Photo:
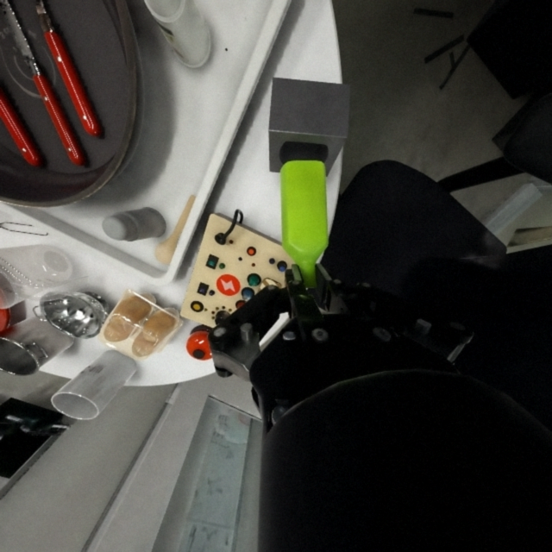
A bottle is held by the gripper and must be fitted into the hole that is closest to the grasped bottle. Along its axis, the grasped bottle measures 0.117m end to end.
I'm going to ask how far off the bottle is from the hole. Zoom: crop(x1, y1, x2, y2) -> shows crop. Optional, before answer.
crop(160, 90, 420, 350)
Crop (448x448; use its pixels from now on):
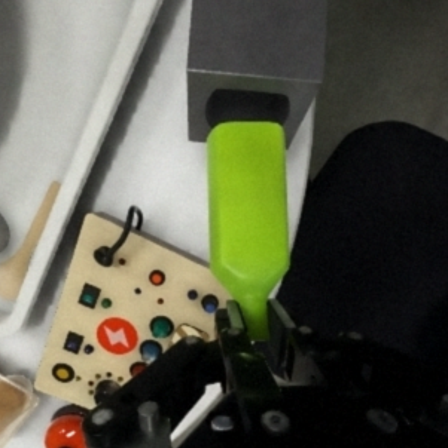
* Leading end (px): (244, 140)
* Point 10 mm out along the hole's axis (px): (245, 130)
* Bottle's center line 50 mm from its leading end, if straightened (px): (238, 224)
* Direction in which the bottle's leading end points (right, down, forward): [-0.02, -1.00, 0.08]
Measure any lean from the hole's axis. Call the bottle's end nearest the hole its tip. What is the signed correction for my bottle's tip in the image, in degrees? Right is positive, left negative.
6°
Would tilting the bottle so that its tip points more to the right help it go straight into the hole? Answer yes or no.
yes
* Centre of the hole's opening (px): (246, 113)
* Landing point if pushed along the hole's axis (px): (246, 113)
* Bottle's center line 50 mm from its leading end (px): (247, 223)
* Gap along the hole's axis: 16 mm
